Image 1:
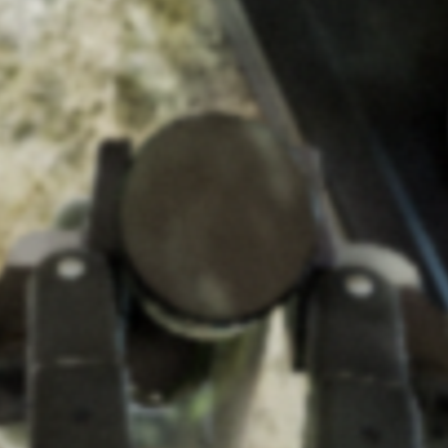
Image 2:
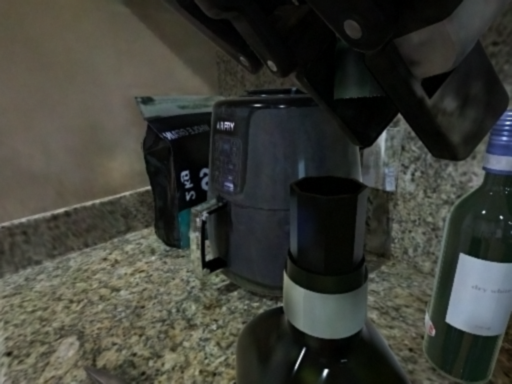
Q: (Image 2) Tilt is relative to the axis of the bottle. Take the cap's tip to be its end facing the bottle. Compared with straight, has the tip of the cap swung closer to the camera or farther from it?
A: closer

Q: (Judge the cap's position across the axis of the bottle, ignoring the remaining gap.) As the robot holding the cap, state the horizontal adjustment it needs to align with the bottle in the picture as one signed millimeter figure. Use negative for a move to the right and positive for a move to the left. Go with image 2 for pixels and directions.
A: +16 mm

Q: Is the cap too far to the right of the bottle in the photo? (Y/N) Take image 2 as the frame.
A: Y

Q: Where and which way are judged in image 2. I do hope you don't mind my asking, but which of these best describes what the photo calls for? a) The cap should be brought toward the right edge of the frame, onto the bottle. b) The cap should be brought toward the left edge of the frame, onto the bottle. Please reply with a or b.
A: b
